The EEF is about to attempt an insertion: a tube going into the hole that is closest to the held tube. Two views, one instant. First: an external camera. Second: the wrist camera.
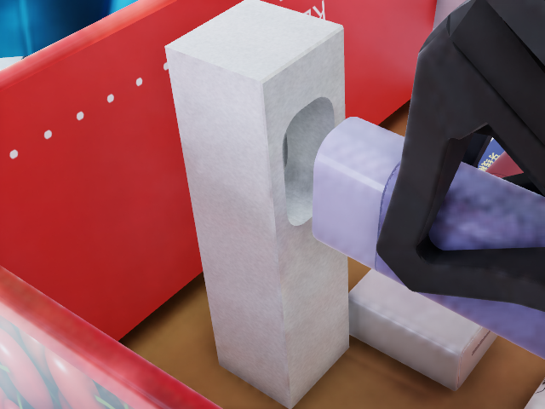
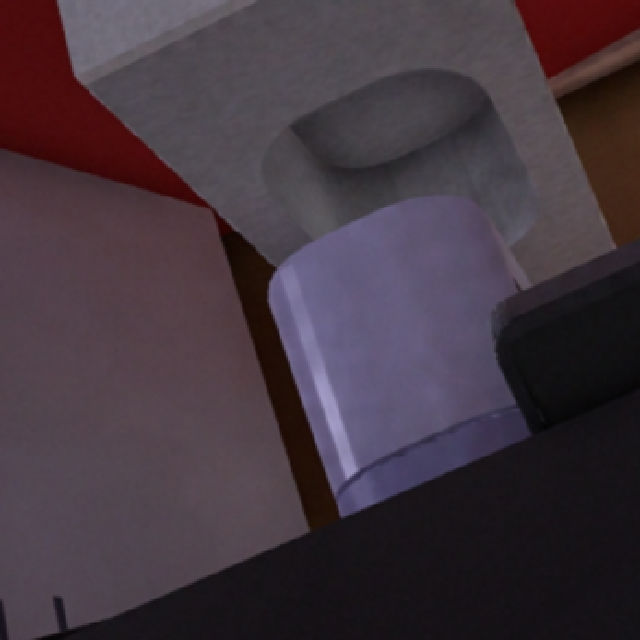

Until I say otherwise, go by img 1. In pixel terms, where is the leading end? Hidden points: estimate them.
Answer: (334, 179)
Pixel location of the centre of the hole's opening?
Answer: (310, 163)
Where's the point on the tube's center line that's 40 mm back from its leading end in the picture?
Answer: (471, 244)
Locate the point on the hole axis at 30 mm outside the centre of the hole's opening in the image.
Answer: (404, 202)
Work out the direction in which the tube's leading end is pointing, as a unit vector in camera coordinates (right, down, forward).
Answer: [-0.79, -0.40, 0.47]
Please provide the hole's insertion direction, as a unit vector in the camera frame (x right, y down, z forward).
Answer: [-0.77, -0.36, 0.53]
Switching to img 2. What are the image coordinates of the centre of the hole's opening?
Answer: (413, 194)
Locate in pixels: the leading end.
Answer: (410, 290)
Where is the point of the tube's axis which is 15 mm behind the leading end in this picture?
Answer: (463, 428)
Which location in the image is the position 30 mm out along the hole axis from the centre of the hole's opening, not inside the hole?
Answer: (507, 460)
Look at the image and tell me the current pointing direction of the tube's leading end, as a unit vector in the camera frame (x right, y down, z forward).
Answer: [-0.34, -0.87, 0.34]
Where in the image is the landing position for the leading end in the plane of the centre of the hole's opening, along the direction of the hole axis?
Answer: (380, 202)
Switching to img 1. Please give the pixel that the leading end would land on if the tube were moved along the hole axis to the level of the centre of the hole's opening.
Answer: (303, 165)
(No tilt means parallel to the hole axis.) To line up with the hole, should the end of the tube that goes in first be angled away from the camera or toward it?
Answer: away
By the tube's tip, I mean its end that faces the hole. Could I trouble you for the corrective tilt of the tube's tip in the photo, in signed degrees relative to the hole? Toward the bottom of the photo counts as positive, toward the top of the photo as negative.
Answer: +2°
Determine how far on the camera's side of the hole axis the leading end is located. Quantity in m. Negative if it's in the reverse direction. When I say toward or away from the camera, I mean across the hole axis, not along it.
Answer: 0.0031
